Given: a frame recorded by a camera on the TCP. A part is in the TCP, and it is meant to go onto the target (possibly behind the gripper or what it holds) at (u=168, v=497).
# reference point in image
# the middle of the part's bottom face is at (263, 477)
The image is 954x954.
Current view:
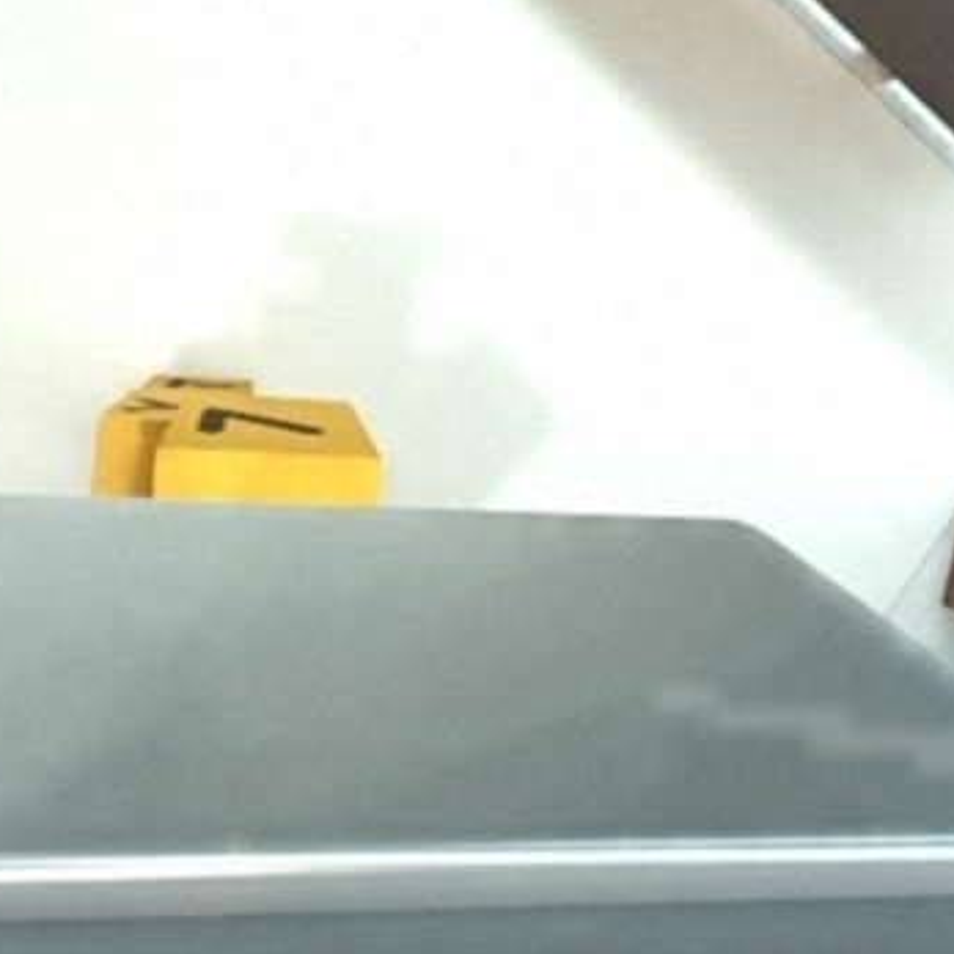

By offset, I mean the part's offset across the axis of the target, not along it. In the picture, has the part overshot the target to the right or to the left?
It has overshot to the right.

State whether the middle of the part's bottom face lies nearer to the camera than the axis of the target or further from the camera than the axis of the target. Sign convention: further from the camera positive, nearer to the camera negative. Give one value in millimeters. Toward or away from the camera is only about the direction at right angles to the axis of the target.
-16.5

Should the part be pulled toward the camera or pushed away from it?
pushed

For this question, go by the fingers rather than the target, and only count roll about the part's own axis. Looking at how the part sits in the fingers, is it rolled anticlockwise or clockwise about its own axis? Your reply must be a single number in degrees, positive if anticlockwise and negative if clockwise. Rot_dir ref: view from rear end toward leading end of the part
0

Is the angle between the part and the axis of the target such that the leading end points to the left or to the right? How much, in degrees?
Right, 1°
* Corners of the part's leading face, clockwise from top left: (187, 391), (350, 401), (338, 562), (174, 556)
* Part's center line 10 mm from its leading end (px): (263, 491)
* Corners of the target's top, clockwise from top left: (98, 415), (251, 425), (237, 579), (81, 572)
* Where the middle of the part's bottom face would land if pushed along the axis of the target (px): (262, 460)
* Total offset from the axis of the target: 32.6 mm
